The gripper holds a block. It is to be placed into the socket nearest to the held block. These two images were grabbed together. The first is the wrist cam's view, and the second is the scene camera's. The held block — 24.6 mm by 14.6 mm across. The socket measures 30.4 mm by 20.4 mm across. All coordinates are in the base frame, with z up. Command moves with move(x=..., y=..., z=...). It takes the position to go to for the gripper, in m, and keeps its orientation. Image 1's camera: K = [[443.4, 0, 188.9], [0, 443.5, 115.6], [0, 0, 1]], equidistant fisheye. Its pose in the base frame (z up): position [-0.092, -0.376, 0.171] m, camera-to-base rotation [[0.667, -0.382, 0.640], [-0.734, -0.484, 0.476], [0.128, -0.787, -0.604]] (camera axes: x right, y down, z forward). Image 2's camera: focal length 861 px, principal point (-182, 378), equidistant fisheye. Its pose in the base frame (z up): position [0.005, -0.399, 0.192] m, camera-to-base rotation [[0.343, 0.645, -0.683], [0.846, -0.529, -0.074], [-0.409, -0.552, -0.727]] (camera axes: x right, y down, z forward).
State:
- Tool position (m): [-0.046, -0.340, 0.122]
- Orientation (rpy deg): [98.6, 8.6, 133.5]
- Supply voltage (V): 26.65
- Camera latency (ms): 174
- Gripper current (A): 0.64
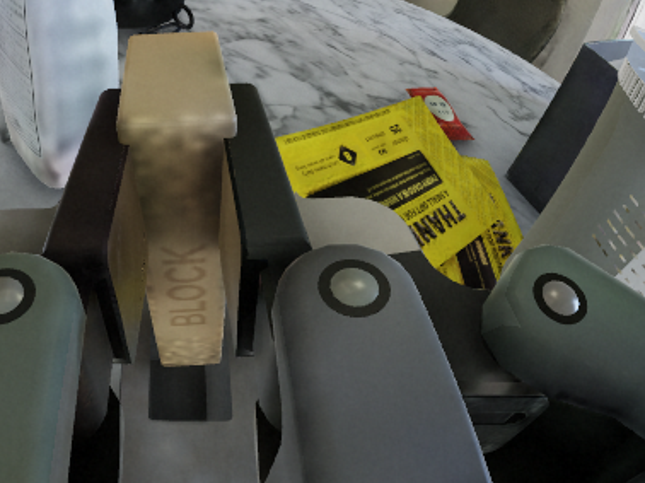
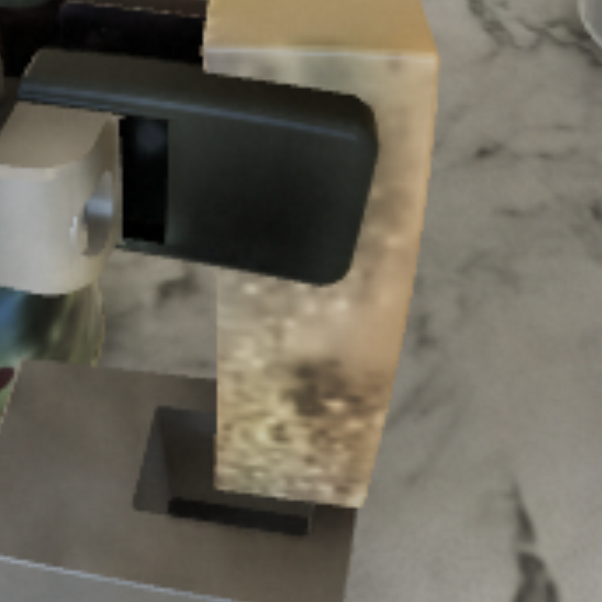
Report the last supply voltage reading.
26.65 V
